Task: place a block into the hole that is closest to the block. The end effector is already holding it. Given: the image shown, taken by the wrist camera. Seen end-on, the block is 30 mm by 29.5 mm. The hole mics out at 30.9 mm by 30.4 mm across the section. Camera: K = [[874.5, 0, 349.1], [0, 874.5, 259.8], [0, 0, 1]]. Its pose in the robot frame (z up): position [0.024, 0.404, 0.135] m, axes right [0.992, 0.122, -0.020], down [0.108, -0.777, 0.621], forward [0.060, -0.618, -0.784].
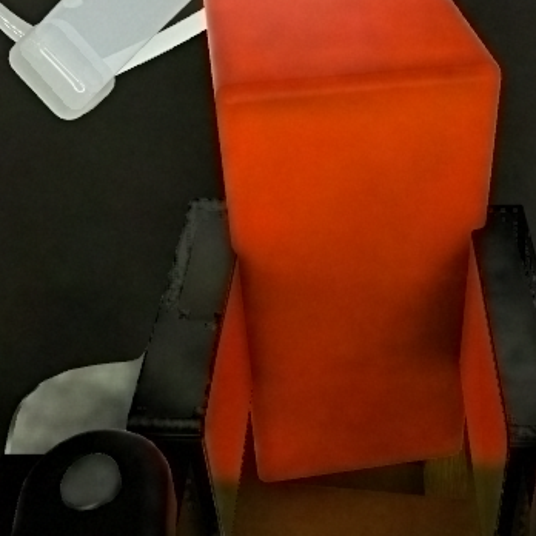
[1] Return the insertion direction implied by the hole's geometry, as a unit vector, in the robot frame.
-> [0.00, -1.00, 0.00]

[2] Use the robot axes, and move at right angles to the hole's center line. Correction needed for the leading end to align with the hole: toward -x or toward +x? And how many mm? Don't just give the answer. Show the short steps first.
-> Move to the right ≈ 3.7 mm, along [0.99, 0.00, 0.12]
Move away from the viewer ≈ 0.6 mm, along [0.12, 0.00, -0.99]
x: 3.7 × 0.99 + 0.6 × 0.12 = 3.7 mm
So: +x, 3.7 mm

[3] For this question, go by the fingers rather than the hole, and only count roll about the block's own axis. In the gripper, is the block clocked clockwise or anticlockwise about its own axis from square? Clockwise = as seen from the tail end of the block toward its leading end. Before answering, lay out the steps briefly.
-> Across its leading end, its midline runs from [250, 409] to [437, 384]
Square in the fingers, that would run from [250, 396] to [440, 397]
So it's rolled about 11° anticlockwise
So: Anticlockwise

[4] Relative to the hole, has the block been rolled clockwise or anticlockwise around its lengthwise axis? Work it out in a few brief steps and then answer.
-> Across its leading end, its midline runs from [250, 409] to [437, 384]
Matched to the hole, that would run from [250, 395] to [440, 397]
So it's rolled about 11° anticlockwise
So: Anticlockwise

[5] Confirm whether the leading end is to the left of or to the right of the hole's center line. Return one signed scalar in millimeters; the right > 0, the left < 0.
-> -3.7

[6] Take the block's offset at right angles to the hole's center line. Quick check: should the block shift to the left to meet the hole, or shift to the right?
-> It should shift to the right.

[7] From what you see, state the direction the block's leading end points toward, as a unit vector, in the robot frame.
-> [0.13, -0.99, 0.01]

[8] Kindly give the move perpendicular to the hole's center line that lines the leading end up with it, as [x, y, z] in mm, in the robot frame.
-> [3.7, 0.0, -0.2]

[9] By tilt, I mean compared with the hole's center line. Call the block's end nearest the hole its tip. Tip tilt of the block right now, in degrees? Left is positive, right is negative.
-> -8°

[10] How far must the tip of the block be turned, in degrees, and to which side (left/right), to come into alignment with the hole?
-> 8 degrees, left

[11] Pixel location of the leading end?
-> [345, 396]

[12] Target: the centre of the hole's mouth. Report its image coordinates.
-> [366, 409]

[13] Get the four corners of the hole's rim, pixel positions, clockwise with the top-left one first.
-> [279, 332], [454, 350], [470, 500], [260, 480]

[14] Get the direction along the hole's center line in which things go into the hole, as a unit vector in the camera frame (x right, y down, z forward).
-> [-0.12, 0.78, 0.62]

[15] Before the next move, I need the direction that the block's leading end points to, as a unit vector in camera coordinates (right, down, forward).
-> [0.01, 0.79, 0.61]

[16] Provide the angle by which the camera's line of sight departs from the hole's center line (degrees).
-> 42°

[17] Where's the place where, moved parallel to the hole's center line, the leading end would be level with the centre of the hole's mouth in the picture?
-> [343, 407]

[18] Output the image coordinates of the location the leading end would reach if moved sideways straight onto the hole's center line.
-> [369, 398]
